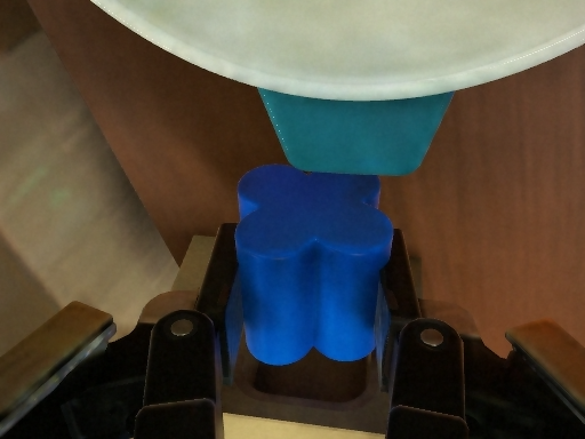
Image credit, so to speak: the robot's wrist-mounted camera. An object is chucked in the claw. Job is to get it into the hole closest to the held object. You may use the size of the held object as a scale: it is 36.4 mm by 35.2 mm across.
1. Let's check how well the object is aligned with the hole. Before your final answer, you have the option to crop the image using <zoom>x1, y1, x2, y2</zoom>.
<zoom>70, 79, 430, 439</zoom>
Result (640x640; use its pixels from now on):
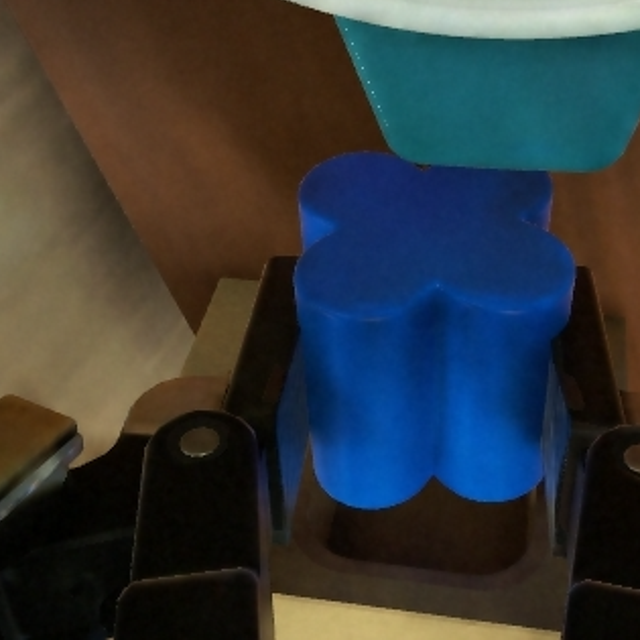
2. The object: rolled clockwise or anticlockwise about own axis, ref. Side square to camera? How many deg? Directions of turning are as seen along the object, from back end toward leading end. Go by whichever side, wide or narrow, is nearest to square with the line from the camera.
6° anticlockwise
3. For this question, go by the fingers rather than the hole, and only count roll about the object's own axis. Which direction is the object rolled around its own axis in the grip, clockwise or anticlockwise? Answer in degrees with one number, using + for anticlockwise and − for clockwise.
+7
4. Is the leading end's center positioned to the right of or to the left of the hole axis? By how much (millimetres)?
0.2 mm left
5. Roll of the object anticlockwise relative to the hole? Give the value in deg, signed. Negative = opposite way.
+12
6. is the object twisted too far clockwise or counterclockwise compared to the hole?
counterclockwise
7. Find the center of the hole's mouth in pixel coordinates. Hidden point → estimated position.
(426, 473)
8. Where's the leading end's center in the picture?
(427, 415)
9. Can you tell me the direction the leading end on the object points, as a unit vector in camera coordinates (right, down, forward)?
[0.01, 0.76, 0.65]
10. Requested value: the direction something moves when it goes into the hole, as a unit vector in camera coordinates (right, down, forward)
[0.01, 0.76, 0.65]
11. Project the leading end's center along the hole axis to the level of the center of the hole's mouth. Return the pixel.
(426, 471)
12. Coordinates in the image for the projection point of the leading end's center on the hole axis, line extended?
(428, 417)
